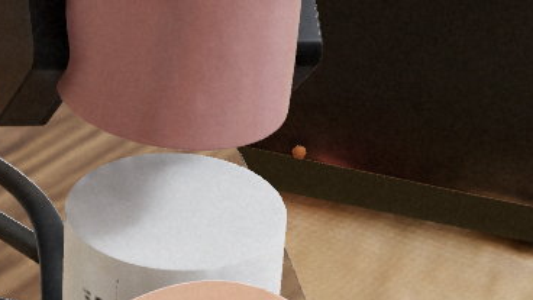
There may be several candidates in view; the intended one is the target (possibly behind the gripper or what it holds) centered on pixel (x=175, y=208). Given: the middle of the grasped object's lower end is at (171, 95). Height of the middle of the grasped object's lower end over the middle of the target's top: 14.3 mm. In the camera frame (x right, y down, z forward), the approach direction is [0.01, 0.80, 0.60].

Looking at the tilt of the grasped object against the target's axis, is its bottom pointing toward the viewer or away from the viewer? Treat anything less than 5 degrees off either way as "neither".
neither
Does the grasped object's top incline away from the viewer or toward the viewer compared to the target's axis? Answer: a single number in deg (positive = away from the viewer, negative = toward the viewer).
2.5
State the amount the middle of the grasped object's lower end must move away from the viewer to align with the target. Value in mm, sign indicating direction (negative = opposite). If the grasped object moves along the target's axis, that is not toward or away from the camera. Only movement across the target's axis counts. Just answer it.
-2.3
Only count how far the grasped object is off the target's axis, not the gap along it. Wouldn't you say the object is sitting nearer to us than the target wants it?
No
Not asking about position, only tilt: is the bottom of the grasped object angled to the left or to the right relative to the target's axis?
left
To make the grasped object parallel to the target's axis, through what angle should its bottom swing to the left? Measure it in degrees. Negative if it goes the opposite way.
-5.3
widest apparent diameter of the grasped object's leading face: 234 px
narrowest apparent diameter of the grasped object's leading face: 105 px
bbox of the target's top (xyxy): [65, 151, 287, 269]
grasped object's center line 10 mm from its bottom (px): (183, 18)
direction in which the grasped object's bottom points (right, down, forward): [-0.08, 0.82, 0.57]
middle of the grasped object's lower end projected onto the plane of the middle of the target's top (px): (165, 198)
